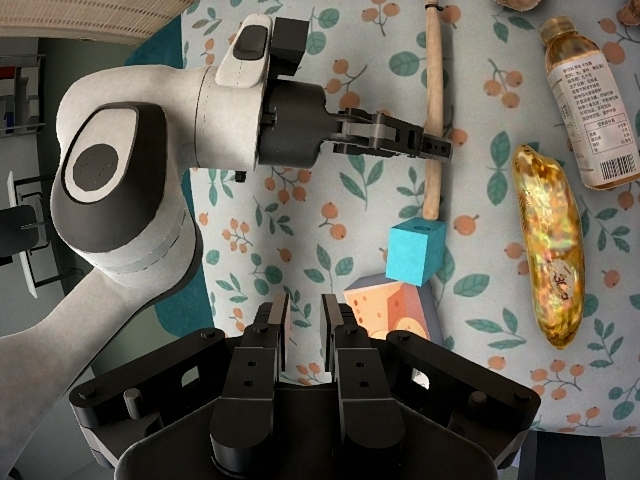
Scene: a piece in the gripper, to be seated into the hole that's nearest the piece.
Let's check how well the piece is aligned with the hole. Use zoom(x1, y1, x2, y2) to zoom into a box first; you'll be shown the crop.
zoom(360, 150, 460, 250)
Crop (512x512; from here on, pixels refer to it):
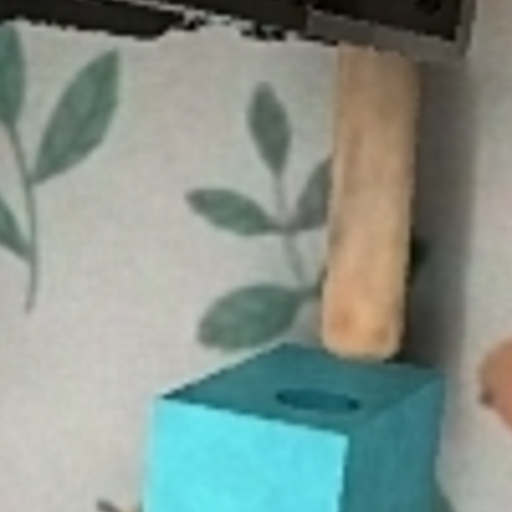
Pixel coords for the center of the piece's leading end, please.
[359, 359]
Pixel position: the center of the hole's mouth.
[318, 401]
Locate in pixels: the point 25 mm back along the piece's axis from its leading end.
[368, 232]
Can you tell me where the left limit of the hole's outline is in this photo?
[274, 396]
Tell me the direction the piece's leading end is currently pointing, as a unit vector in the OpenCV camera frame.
[0.00, 0.96, 0.29]
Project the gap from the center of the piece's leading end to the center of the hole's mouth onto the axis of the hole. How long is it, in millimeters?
9 mm
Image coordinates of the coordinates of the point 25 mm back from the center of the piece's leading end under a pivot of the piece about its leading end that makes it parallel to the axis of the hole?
[371, 232]
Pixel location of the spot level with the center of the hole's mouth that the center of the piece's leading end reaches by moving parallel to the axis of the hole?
[354, 404]
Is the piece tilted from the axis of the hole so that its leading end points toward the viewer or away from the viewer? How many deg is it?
0°
